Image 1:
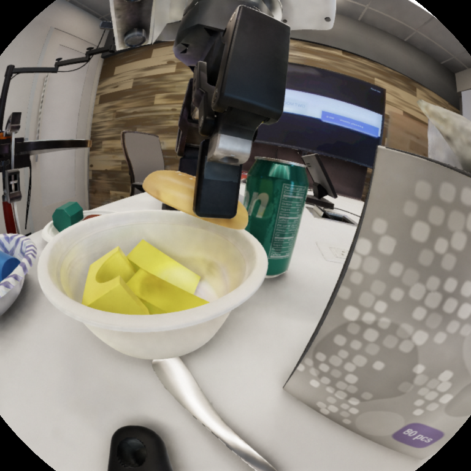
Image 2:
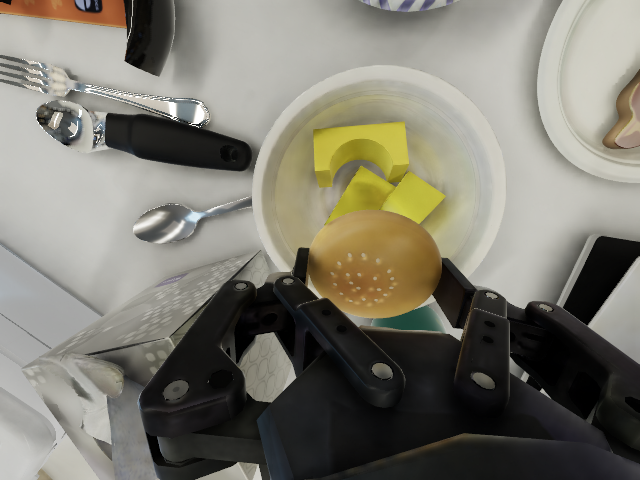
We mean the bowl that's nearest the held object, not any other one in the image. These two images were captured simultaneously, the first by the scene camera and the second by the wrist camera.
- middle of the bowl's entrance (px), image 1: (150, 240)
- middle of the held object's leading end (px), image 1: (193, 206)
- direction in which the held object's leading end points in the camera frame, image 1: [-0.42, 0.89, 0.18]
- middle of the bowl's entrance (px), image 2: (370, 206)
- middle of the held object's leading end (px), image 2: (371, 264)
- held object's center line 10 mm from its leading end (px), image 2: (371, 276)
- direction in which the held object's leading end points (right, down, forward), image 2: [0.14, -0.61, 0.78]
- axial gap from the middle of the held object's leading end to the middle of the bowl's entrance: 22 mm
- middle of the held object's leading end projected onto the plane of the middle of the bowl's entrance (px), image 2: (371, 251)
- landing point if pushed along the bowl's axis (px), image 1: (192, 236)
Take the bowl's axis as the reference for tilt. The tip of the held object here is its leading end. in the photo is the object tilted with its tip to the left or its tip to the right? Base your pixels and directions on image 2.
right
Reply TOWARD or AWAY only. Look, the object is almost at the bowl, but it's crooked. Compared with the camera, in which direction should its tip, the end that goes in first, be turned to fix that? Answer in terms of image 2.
AWAY
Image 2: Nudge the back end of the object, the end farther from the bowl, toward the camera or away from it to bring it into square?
Toward the camera
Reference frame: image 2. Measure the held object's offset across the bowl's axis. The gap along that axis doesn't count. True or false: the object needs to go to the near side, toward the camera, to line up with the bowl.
True
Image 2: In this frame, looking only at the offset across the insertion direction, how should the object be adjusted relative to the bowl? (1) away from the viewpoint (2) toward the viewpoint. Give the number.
2
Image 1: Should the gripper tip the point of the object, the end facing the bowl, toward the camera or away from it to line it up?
Away from it
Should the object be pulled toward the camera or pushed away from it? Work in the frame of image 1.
pulled
